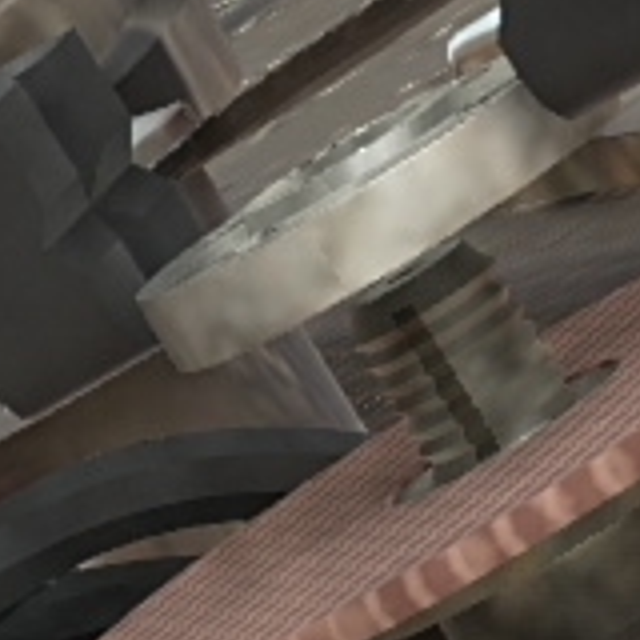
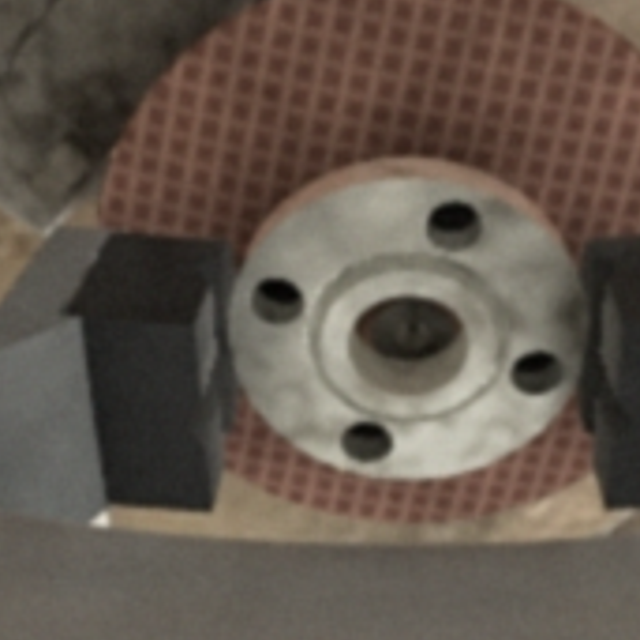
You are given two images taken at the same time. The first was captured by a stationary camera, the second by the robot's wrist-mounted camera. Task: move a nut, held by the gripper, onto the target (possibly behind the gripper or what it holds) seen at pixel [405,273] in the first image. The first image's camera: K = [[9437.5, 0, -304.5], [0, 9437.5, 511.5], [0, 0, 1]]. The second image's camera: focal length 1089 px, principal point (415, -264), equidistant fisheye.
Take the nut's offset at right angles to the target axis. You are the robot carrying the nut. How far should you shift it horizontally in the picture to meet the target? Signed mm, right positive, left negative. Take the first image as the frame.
-0.9 mm
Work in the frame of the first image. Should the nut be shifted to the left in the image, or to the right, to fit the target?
It should be shifted to the left.
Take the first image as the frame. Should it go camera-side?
Yes.
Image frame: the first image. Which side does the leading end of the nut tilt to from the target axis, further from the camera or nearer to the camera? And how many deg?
0 deg
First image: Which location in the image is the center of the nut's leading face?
(400, 236)
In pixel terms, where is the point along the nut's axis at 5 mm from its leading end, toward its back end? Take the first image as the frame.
(355, 163)
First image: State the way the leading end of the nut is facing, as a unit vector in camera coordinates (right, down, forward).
[0.53, 0.85, 0.08]
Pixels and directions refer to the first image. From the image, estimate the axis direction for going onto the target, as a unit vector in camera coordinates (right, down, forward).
[0.53, 0.84, 0.09]
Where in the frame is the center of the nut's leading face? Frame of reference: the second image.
(408, 313)
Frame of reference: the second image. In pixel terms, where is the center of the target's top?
(412, 335)
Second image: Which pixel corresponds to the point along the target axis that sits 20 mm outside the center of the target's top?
(414, 465)
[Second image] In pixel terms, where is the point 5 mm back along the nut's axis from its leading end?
(408, 341)
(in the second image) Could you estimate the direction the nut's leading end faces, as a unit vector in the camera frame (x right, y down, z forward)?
[-0.01, 0.03, 1.00]
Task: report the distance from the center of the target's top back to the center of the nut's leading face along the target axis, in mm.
1.6 mm
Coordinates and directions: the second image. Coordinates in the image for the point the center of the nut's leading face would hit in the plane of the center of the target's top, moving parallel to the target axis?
(408, 304)
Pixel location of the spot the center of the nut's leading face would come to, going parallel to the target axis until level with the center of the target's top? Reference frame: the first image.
(415, 260)
